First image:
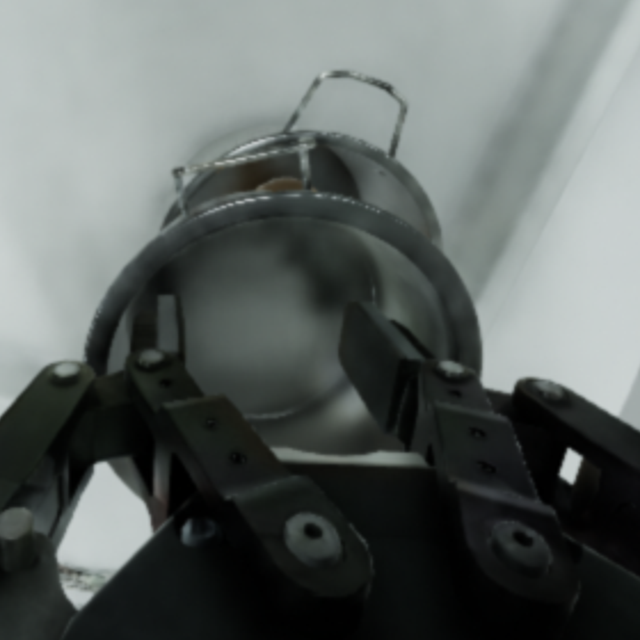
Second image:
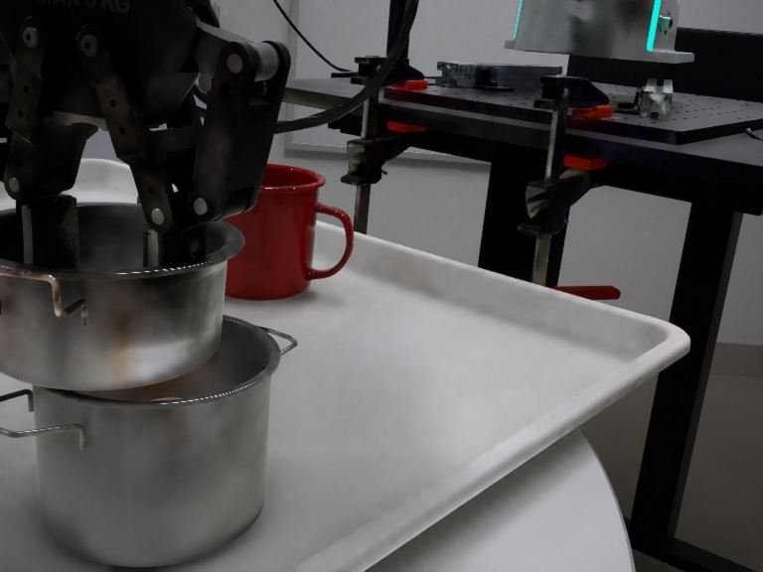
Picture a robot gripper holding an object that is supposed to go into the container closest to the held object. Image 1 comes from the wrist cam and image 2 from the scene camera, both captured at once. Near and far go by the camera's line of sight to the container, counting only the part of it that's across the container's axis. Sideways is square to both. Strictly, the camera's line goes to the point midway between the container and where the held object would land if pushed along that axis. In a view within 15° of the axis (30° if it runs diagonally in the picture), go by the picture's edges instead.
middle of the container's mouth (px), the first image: (296, 279)
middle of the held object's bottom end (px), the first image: (252, 314)
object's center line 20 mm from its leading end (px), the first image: (263, 342)
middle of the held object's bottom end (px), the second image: (105, 347)
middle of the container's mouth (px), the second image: (155, 349)
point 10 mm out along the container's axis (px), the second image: (155, 325)
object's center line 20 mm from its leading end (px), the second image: (104, 297)
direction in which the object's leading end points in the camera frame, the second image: [-0.08, 0.95, 0.30]
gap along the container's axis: 2 mm
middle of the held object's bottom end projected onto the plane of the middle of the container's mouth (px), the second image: (105, 351)
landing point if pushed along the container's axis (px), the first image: (251, 312)
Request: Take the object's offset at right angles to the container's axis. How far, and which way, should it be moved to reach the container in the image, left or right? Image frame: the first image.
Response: 18 mm right
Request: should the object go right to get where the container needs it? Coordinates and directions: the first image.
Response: yes
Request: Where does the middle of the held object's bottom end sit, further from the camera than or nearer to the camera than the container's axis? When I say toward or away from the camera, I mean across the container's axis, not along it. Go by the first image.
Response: further
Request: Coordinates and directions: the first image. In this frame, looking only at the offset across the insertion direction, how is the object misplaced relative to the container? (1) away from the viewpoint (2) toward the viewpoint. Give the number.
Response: 1
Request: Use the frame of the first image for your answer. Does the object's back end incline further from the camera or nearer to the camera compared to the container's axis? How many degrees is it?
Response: 0 deg
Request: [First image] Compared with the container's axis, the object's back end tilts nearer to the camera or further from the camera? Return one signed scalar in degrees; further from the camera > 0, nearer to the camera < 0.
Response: 0
